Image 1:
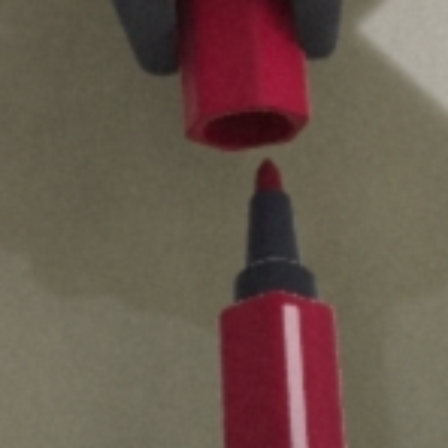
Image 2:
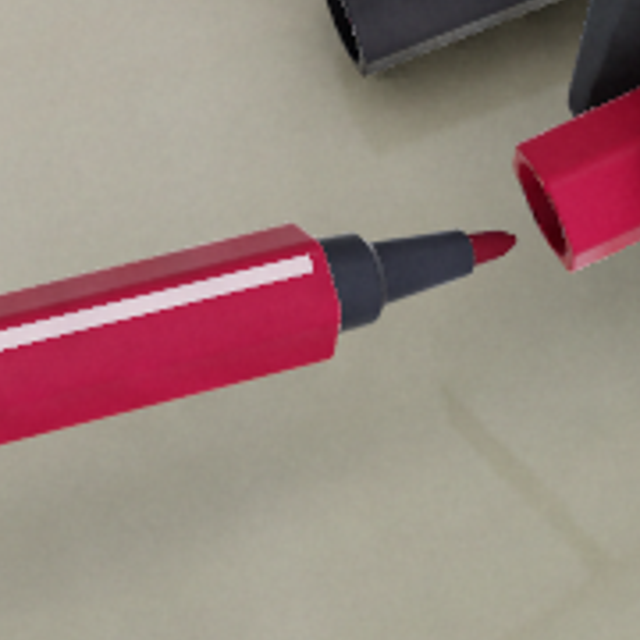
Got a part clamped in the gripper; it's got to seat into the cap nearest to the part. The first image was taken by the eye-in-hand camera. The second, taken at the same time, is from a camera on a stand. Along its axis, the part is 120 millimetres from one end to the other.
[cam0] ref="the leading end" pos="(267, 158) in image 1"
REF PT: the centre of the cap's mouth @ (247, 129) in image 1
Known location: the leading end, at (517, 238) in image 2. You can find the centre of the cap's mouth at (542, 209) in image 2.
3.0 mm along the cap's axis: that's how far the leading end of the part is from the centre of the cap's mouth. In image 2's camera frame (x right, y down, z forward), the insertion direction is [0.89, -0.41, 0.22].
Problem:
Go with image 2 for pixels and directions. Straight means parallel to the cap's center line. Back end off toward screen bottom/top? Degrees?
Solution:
Toward screen top, 10°
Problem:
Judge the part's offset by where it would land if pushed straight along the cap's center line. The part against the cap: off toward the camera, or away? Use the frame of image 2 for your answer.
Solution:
toward the camera
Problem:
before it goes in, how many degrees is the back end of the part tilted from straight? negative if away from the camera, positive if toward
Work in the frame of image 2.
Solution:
+12°
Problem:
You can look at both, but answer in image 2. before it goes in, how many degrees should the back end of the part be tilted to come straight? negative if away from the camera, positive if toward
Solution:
-12°
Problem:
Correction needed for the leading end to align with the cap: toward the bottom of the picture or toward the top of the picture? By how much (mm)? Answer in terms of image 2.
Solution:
1 mm up
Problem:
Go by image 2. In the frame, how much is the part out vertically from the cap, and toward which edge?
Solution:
1 mm, toward the bottom edge
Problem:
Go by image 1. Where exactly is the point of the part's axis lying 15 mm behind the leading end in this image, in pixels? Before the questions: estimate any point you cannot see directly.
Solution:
(275, 299)
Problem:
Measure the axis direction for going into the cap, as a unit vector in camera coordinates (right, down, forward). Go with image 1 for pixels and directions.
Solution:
[-0.07, -0.92, 0.38]
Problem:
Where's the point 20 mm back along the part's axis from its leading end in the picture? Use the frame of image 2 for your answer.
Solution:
(285, 297)
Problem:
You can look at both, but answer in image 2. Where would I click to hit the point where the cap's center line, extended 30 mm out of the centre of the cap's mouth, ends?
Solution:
(199, 368)
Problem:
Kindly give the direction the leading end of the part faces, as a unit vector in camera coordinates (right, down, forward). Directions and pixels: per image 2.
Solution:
[0.88, -0.22, 0.41]
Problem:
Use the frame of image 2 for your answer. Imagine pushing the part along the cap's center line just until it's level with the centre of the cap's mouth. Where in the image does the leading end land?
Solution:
(551, 222)
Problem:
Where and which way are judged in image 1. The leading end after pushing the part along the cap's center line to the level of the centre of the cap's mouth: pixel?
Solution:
(264, 128)
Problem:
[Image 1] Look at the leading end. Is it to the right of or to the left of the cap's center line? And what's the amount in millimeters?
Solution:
2 mm right
